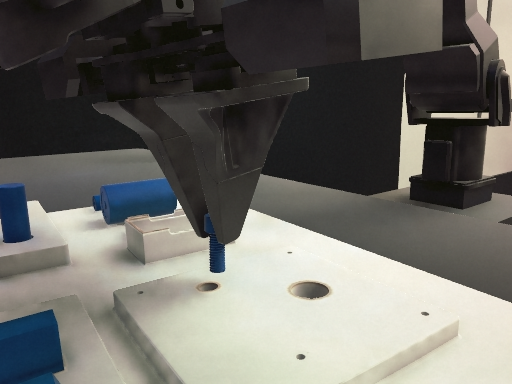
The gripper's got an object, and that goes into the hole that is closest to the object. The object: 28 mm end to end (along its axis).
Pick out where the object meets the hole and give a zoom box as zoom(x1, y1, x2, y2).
zoom(170, 220, 270, 320)
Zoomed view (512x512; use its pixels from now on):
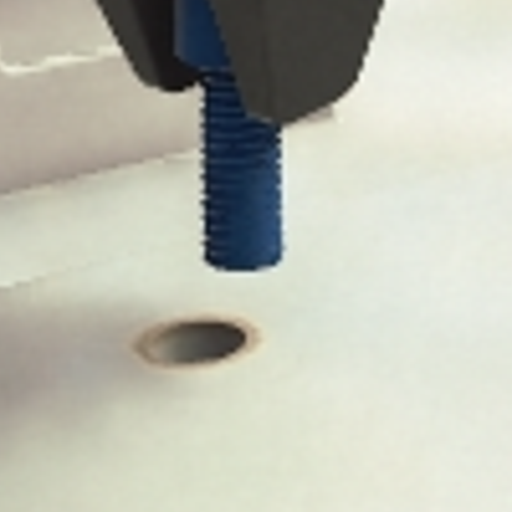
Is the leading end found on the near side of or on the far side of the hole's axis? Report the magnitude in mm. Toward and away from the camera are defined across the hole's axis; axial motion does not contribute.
far side, 1.2 mm
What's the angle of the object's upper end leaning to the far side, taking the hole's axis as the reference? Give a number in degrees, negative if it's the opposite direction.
2
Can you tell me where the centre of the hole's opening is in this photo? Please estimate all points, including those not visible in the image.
[197, 341]
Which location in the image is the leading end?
[243, 259]
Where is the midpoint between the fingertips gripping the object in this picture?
[265, 91]
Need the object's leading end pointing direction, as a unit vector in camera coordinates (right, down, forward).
[-0.01, 0.99, 0.17]
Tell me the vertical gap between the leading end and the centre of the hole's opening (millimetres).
7.5 mm
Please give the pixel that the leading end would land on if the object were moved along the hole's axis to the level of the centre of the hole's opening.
[246, 332]
